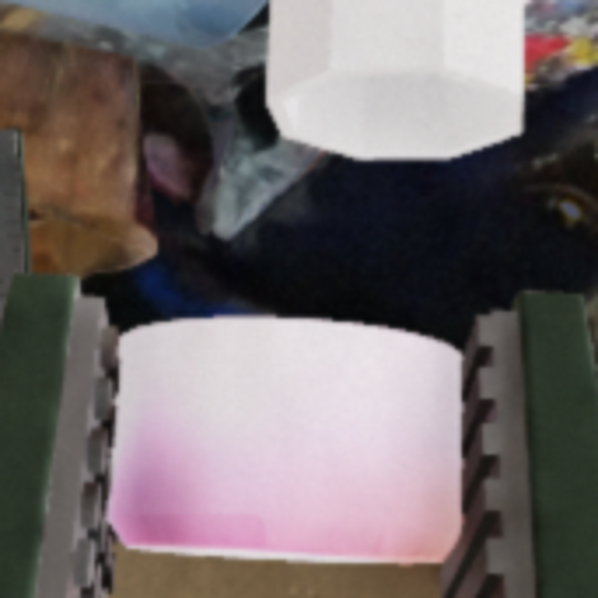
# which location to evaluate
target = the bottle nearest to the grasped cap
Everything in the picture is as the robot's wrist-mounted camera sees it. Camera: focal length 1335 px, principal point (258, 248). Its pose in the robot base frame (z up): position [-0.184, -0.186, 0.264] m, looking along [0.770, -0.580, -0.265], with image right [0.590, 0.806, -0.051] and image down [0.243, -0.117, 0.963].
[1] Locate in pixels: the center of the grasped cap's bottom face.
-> (290, 352)
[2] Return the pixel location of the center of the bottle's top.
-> (395, 117)
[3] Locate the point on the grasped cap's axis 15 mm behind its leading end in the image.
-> (282, 543)
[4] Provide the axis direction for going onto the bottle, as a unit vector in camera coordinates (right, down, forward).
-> [0.05, -0.96, 0.27]
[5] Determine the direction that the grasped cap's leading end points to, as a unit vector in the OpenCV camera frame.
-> [0.05, -0.96, 0.26]
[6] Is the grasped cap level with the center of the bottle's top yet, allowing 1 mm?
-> no
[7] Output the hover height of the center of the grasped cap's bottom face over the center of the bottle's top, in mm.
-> 21 mm
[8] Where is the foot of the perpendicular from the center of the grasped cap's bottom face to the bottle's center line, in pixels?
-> (389, 358)
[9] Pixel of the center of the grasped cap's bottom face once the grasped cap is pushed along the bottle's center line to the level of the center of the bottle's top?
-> (301, 112)
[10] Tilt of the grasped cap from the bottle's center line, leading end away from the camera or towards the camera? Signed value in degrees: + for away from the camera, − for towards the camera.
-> 0
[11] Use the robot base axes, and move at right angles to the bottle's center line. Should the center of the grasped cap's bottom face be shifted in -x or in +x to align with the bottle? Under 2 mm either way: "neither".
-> +x
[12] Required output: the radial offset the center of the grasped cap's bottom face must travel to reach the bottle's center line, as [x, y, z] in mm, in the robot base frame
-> [4.8, 6.3, 0.0]
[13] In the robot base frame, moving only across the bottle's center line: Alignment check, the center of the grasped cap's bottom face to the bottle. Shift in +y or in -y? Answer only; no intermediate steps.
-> +y
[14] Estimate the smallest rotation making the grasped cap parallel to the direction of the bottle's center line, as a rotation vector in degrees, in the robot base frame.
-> [0, 0, 0]
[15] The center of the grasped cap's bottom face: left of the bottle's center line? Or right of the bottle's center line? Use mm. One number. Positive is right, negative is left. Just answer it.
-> -8
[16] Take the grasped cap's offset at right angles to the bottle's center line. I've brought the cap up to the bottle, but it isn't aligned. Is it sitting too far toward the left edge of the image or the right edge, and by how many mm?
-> The left edge, 8 mm
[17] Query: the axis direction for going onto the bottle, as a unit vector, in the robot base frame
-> [0.00, 0.00, -1.00]
